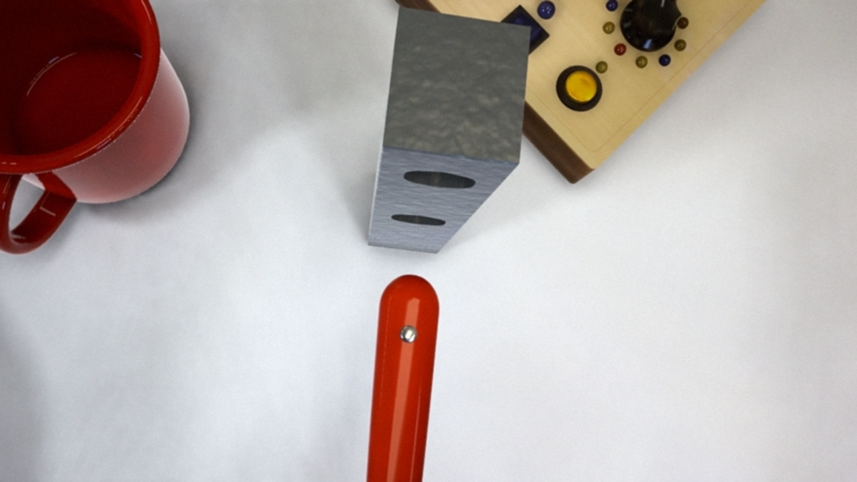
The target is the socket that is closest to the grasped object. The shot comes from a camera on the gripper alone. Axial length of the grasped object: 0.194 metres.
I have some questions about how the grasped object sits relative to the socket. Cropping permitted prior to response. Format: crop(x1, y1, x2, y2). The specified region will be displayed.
crop(190, 72, 600, 482)
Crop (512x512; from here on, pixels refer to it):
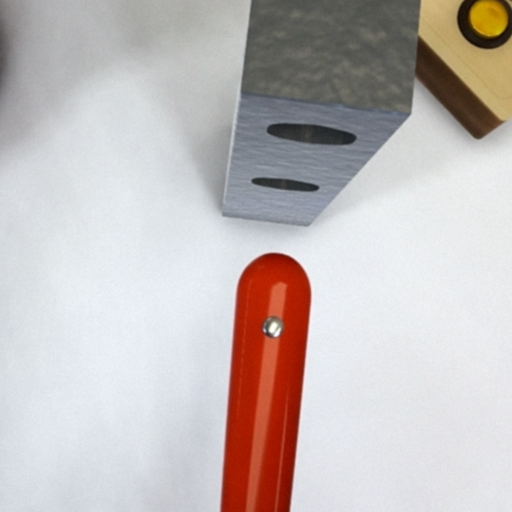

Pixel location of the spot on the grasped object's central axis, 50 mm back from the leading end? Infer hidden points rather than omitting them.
(257, 473)

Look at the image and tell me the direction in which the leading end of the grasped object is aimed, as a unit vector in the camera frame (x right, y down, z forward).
[0.08, -0.98, 0.17]

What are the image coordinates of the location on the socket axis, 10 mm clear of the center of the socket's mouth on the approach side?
(307, 177)

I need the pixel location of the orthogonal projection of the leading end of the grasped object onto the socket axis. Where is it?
(299, 249)

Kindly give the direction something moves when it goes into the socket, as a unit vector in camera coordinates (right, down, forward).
[0.10, -0.98, 0.17]

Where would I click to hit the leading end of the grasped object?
(277, 252)

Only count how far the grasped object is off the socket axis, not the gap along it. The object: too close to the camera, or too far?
Too far

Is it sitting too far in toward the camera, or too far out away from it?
Too far out away from it

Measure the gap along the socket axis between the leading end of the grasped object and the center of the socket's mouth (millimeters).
26.2 mm

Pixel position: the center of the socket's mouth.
(311, 134)

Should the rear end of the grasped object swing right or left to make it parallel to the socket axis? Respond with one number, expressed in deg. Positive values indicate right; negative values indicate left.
-1

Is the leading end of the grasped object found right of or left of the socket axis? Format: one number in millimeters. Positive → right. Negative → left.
-5.0

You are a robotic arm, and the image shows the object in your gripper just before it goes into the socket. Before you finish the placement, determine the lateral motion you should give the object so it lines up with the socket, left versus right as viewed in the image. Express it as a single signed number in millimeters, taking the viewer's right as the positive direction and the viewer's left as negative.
+5.0 mm

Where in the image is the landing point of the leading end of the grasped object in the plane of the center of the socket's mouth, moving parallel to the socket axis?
(289, 144)
